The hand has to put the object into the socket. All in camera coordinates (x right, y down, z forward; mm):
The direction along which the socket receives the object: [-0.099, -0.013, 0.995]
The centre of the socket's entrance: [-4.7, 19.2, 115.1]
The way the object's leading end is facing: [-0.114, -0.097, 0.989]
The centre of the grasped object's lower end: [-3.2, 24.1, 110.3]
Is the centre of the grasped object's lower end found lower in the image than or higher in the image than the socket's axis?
Lower

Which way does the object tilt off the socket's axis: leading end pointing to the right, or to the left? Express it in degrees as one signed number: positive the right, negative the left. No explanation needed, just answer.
-0.9

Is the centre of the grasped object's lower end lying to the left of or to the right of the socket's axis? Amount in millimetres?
Right, 1.0 mm
